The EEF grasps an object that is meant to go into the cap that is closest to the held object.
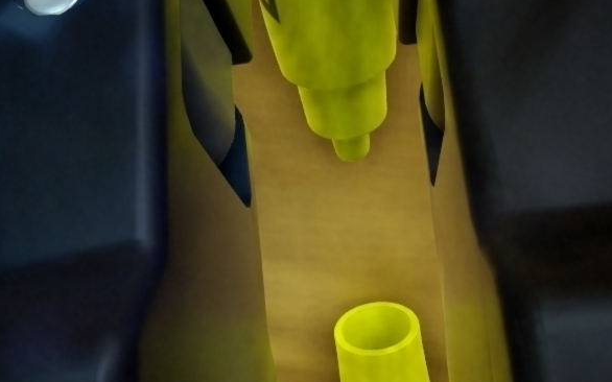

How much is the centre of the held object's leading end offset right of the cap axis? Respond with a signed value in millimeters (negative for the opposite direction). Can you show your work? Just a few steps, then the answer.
Leading end at (354, 160), cap at (376, 326)
Gap along the axis ≈ 34.6 mm
Pushed straight in, it lands at (380, 332)
Its miss has a component of 3.6 px right
Scale that way ≈ 5.41 px/mm
Offset = 3.6 / 5.41 = 0.7 mm
So: +0.7

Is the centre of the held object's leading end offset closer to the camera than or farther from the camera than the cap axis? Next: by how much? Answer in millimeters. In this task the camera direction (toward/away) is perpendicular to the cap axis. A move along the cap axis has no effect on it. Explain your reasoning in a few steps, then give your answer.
Leading end at (354, 160), cap at (376, 326)
Gap along the axis ≈ 34.6 mm
Pushed straight in, it lands at (380, 332)
Its miss has a component of 6.8 px closer to the camera
Scale that way ≈ 3.36 px/mm
Offset = 6.8 / 3.36 = 2.0 mm
So: 2.0 mm closer

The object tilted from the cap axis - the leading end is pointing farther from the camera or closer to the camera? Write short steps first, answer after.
If it were straight, the object would be seen about 68° from end-on
It's seen about 49° from end-on
Its rear end leans 68 - 49 = 19° closer to the camera, so its leading end points farther from the camera
So: Farther

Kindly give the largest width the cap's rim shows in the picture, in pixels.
70

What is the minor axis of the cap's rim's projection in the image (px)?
43

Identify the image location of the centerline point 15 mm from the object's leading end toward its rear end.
(341, 81)

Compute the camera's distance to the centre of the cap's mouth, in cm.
12.0 cm

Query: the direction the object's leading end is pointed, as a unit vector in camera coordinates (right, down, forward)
[0.15, 0.70, 0.70]

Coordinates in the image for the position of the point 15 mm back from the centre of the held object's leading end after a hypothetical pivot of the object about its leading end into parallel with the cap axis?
(340, 68)
